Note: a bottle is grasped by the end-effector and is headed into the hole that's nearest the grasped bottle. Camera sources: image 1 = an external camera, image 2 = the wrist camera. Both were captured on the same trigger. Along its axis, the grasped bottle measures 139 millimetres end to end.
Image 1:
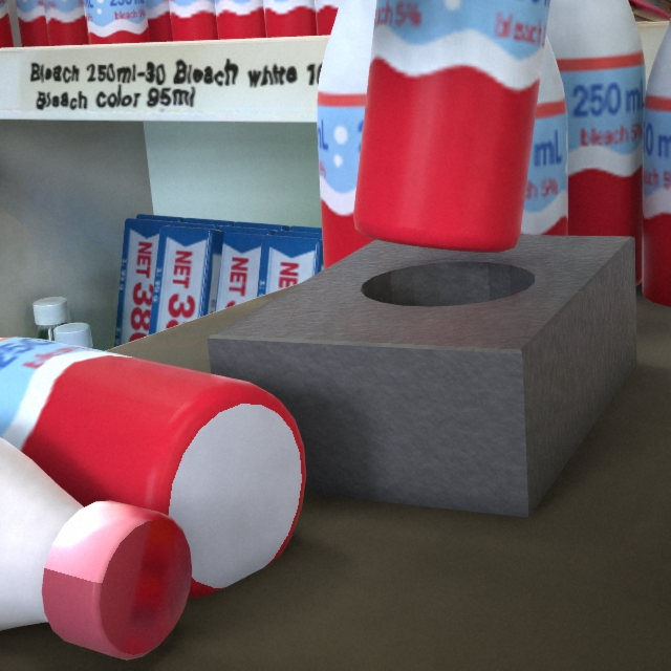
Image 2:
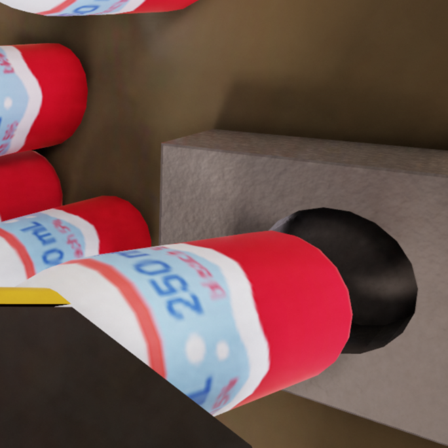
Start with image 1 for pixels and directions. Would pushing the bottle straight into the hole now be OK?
No. Tilt the bottle's rear end 10.0° to the left and 7.8° nearer to the camera, pivoting on its leading end. Shift the bottle 2.9 mm to the right and 12.4 mm nearer to the camera. Then slide it straight in.
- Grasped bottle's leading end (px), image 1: (434, 242)
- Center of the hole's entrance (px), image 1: (447, 282)
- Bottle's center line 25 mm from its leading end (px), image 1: (445, 150)
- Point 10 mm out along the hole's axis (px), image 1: (445, 245)
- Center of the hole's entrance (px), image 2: (329, 281)
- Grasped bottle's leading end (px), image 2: (282, 302)
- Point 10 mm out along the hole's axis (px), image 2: (317, 291)
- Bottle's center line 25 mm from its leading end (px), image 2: (233, 315)
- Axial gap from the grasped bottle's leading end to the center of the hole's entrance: 8.3 mm
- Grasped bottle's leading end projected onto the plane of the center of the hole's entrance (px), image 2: (292, 294)
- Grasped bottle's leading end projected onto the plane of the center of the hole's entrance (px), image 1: (436, 272)
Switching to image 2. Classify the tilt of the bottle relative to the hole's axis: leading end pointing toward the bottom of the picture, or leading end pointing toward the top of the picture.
Down
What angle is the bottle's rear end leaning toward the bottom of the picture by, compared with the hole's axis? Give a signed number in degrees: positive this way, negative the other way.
-6.4
